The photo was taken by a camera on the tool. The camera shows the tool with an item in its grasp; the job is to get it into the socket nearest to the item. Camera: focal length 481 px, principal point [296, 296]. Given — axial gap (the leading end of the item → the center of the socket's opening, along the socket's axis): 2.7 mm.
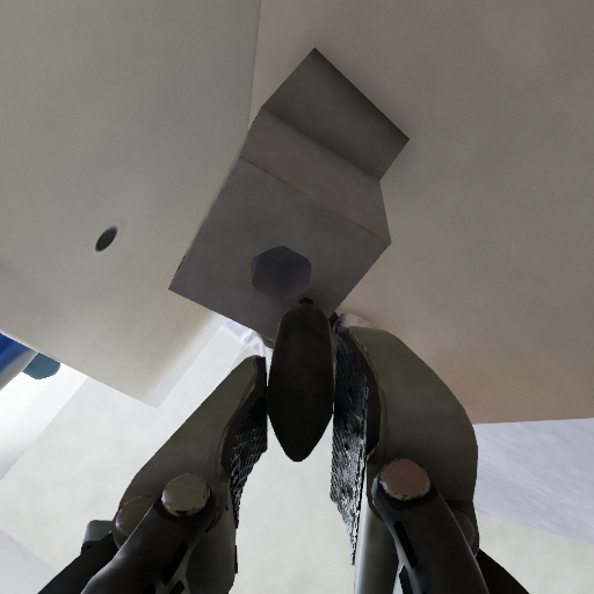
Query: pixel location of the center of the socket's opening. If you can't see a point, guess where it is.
[281, 274]

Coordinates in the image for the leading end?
[305, 304]

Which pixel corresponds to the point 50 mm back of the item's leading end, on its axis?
[298, 433]

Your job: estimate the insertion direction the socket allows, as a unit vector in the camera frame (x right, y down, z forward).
[0.06, -0.59, 0.81]

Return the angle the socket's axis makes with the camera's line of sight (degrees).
34 deg

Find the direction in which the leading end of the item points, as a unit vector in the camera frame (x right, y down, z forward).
[0.05, -0.64, 0.76]

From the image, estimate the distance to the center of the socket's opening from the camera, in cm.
15.7 cm

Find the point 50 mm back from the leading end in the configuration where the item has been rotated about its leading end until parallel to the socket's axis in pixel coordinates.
[296, 425]

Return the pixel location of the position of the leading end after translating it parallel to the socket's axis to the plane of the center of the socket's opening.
[306, 299]

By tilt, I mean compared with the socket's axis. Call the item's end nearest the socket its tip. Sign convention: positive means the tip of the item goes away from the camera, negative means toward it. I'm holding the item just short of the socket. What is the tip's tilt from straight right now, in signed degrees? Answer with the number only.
-4

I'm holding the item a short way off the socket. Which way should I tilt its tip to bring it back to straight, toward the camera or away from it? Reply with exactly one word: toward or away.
away

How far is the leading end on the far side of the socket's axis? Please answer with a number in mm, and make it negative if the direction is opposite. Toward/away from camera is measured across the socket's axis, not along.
8.6

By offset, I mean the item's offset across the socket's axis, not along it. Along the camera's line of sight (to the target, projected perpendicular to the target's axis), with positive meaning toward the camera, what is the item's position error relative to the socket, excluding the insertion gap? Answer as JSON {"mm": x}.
{"mm": -8.6}

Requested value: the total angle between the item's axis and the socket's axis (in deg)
4 deg

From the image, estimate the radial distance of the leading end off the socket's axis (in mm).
12.6 mm
